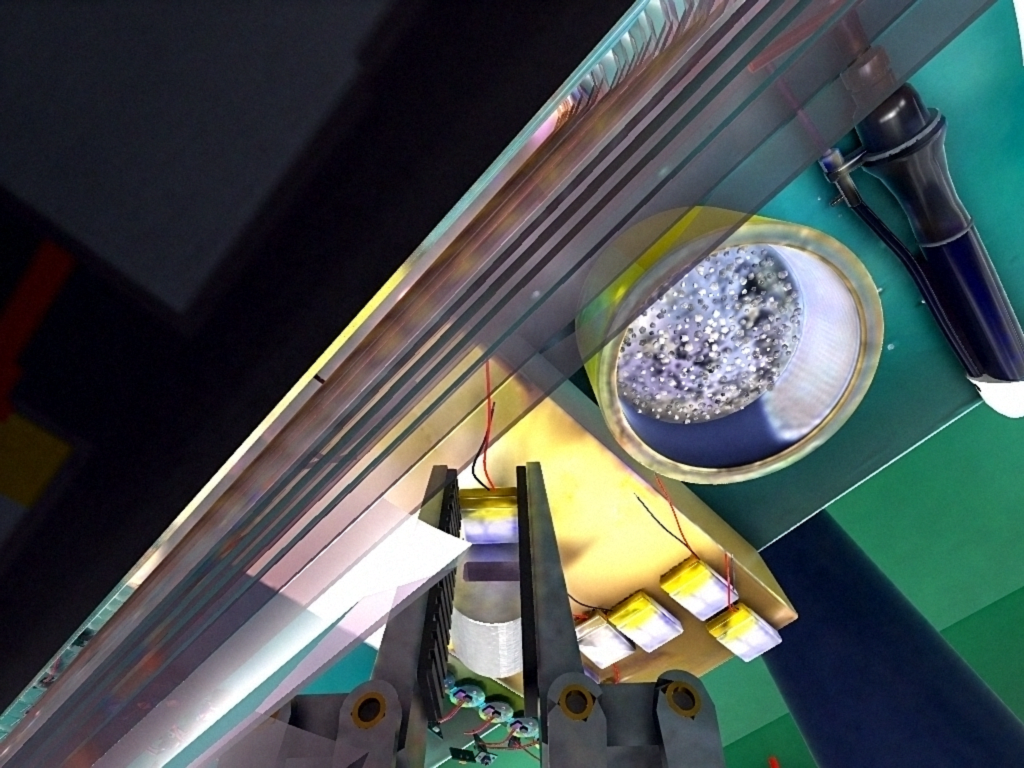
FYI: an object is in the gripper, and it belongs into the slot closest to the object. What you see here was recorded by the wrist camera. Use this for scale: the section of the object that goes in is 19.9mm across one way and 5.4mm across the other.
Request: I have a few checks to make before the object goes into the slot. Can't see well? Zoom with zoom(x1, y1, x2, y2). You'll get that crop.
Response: zoom(400, 400, 650, 650)
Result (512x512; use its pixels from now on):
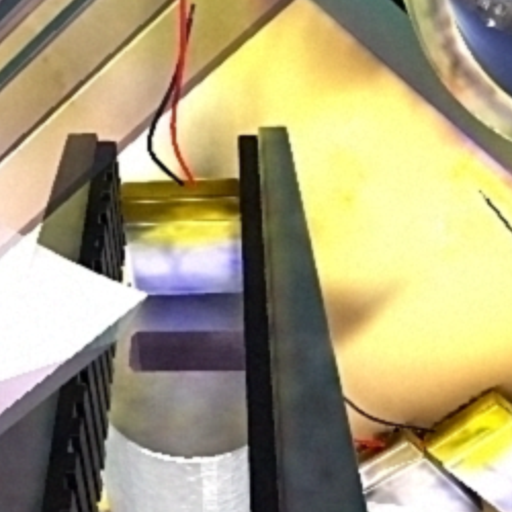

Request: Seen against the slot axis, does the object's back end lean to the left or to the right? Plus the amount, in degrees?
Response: left, 1.4 degrees

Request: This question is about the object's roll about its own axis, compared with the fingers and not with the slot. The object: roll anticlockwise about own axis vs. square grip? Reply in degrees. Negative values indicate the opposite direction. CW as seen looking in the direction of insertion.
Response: 0.1

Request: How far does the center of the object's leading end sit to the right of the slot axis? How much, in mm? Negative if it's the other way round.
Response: -0.4

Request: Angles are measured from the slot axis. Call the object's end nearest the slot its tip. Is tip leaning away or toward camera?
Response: away

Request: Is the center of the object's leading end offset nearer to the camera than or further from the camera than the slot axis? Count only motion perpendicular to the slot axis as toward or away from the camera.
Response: further

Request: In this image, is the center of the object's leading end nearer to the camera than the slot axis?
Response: no
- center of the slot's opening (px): [195, 350]
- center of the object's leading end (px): [189, 281]
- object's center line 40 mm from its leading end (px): [176, 146]
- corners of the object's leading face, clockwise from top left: [133, 269], [245, 265], [246, 294], [132, 297]
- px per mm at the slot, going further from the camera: 5.4
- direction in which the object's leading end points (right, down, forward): [0.02, 0.72, 0.69]
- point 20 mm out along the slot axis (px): [191, 277]
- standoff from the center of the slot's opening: 1.8 mm
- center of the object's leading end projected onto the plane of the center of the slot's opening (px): [189, 287]
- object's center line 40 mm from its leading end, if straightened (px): [181, 119]
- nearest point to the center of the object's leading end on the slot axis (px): [195, 344]
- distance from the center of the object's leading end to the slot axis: 12.4 mm
